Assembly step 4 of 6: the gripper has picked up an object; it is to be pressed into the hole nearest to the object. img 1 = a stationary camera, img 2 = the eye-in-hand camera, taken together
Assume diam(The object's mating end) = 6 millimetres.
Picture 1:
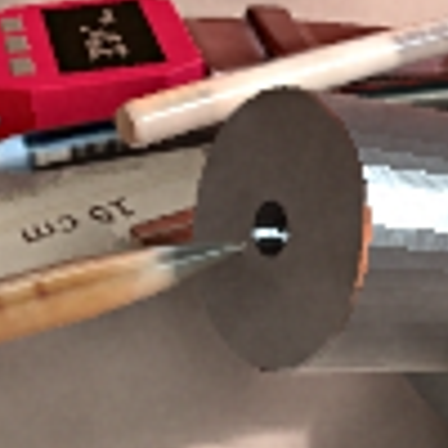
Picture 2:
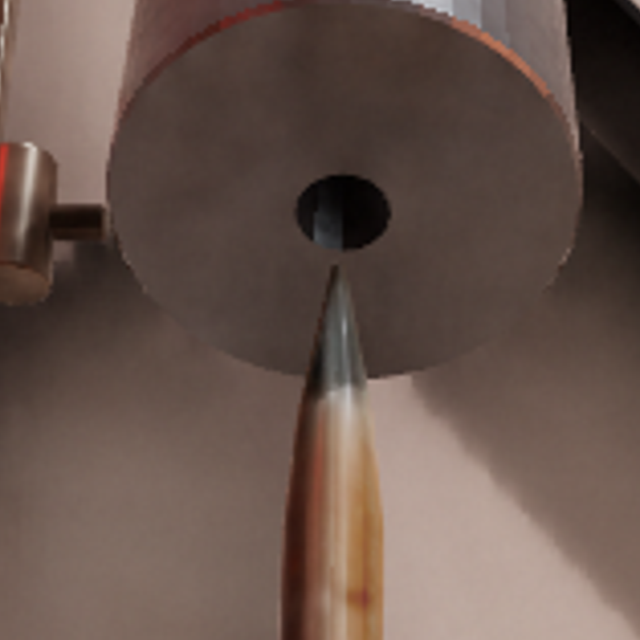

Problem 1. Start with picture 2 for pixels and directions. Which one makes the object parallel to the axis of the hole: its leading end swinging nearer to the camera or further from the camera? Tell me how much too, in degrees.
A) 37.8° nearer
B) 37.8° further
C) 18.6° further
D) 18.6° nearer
C

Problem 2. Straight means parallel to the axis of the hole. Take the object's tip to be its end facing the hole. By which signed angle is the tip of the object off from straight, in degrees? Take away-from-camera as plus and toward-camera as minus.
-18.6°

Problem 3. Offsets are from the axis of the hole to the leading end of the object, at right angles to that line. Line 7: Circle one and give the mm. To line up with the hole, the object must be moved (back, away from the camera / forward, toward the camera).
Forward, toward the camera, 3 mm

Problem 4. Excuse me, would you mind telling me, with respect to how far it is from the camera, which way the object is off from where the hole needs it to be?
Too far from the camera

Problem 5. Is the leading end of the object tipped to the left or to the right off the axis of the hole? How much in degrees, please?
Left, 0.5°
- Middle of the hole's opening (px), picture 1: [270, 228]
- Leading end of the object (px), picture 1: [243, 245]
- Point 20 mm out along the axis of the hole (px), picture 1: [132, 221]
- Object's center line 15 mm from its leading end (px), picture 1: [134, 274]
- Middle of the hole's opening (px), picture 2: [342, 213]
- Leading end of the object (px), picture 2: [338, 267]
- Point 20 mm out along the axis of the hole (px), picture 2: [336, 403]
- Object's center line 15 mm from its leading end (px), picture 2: [334, 448]
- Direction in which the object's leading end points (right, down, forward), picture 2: [0.03, -0.95, 0.32]
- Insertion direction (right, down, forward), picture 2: [0.03, -0.80, 0.60]
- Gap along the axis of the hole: 3 mm
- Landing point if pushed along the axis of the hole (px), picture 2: [339, 243]
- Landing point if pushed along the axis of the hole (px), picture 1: [261, 246]
